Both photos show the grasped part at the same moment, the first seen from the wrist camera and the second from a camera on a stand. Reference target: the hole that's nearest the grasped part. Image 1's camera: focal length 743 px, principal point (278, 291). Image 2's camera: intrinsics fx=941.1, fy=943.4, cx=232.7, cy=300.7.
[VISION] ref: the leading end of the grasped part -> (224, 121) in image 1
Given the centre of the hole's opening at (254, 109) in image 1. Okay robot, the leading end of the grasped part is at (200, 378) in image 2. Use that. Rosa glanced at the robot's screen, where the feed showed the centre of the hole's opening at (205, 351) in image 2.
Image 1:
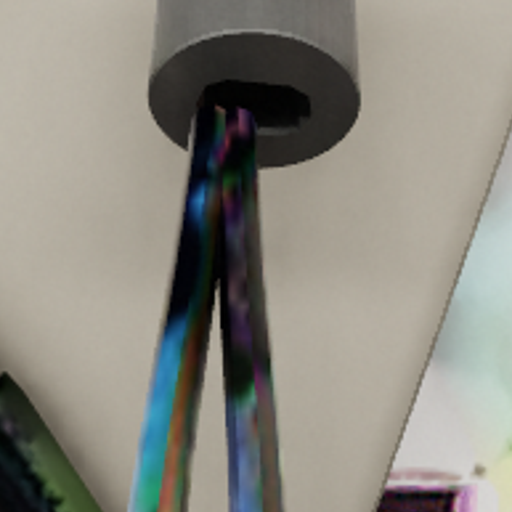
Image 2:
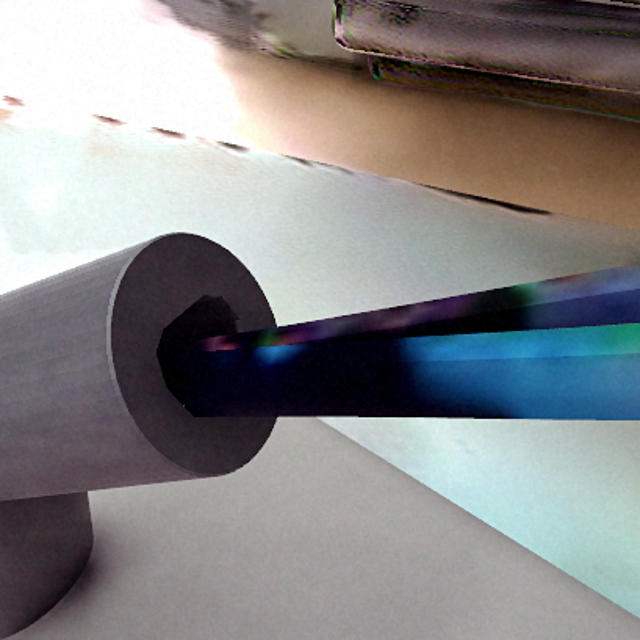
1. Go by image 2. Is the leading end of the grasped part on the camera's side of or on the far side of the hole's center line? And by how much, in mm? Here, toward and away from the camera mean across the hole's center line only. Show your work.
Image 2: leading end at (200, 378), hole at (205, 351)
Image 1: leading end at (224, 121), hole at (254, 109)
Let g be the gap along the axis, d the offset away from image 2's camera, and s the offset downward in image 2
s ≈ 3.9 mm
In image 2 it looks -1.6 mm out along the axis: 0.72 g + 0.69 d - 0.01 s = -1.6
In image 1 it looks -5.5 mm across the axis (right is positive): 0.88 d - 0.47 s = -5.5
Solving: g = 1.8 mm, d = -4.2 mm
Answer: camera's side, 4.2 mm
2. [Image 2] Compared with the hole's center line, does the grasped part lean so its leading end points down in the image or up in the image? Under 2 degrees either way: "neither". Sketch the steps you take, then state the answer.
Leading end at (200, 378)
50 mm back along its center line: (517, 348)
If it were straight, that would be at (502, 314)
The difference has a component of 37.0 px down in the image
At about 8.58 px/mm, that's 37.0 / 8.58 = 4.3 mm
Its rear end leans asin(4.3 / 50) = 5° that way, so its leading end points up in the image
Answer: up
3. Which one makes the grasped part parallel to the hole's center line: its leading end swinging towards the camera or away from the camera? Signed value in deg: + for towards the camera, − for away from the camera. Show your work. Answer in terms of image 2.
If it were straight, the grasped part would be seen about 46° from end-on
It's seen about 49° from end-on
Its rear end leans 49 - 46 = 3° away from the camera, so its leading end points towards the camera
Answer: -3
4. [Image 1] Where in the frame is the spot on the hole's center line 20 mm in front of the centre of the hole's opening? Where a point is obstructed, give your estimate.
(252, 203)
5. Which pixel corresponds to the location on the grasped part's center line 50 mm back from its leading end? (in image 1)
(213, 392)
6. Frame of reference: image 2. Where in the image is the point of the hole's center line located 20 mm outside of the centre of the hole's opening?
(304, 327)
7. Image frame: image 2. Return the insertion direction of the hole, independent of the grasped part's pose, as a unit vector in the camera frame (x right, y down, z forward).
[-0.72, 0.20, 0.66]
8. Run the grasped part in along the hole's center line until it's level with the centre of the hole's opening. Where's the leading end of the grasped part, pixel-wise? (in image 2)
(192, 380)
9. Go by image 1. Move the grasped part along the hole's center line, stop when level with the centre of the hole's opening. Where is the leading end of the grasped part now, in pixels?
(224, 113)
